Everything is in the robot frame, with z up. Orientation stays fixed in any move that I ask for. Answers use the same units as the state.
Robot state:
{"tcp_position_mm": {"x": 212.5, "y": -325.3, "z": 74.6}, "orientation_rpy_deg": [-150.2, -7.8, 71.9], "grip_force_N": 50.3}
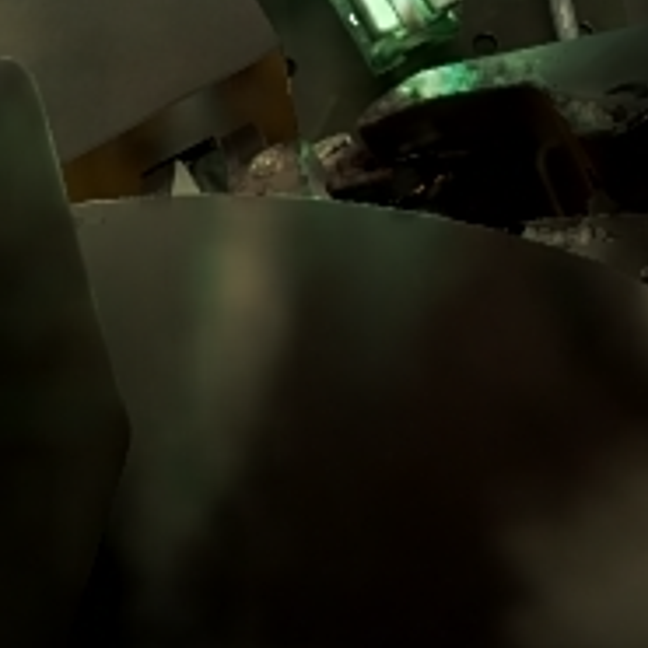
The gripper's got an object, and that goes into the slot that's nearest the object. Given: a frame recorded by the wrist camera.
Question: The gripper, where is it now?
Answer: {"x": 212.5, "y": -325.3, "z": 74.6}
